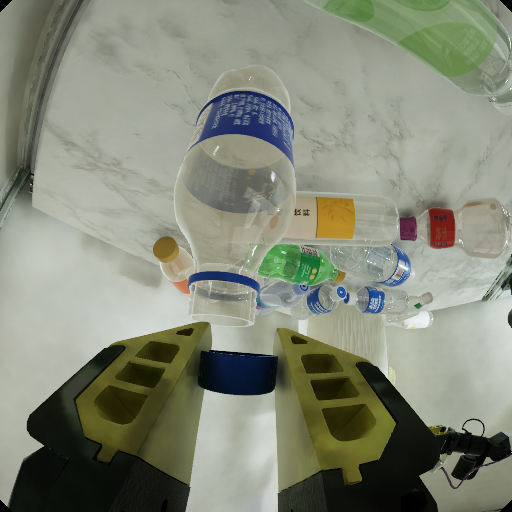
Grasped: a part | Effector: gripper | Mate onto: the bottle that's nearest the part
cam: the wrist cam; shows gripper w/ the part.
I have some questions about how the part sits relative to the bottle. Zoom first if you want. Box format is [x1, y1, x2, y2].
[150, 280, 320, 450]
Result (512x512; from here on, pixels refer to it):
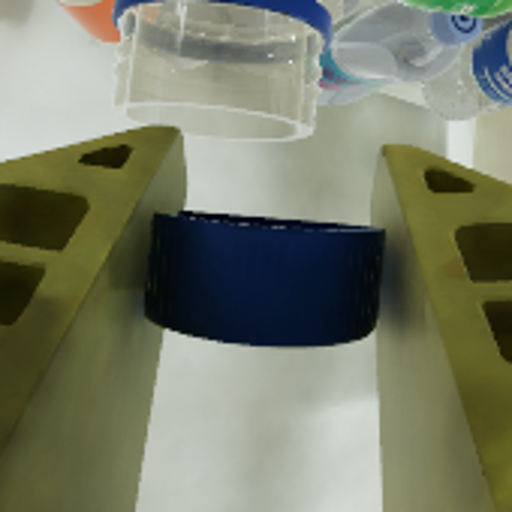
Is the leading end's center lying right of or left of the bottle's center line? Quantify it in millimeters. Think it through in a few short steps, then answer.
Leading end at [264, 221], bottle at [211, 125]
Gap along the axis ≈ 11.1 mm
Pushed straight on, it lands at [272, 129]
Its miss has a component of 60.8 px right
Scale that way ≈ 8.29 px/mm
Offset = 60.8 / 8.29 = 7.3 mm
Answer: right, 7.3 mm
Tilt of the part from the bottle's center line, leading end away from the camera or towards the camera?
towards
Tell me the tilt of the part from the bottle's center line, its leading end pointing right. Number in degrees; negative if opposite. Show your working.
Leading end at [264, 221]
10 mm back along its center line: [258, 303]
If it were straight, that would be at [257, 304]
The difference has a component of 1.0 px right
At about 8.71 px/mm, that's 1.0 / 8.71 = 0.1 mm
Its rear end leans asin(0.1 / 10) = 1° that way, so its leading end points left
Answer: -1
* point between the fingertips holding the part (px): [269, 169]
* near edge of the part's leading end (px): [270, 227]
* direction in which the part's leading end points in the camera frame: [0.07, -0.93, 0.36]
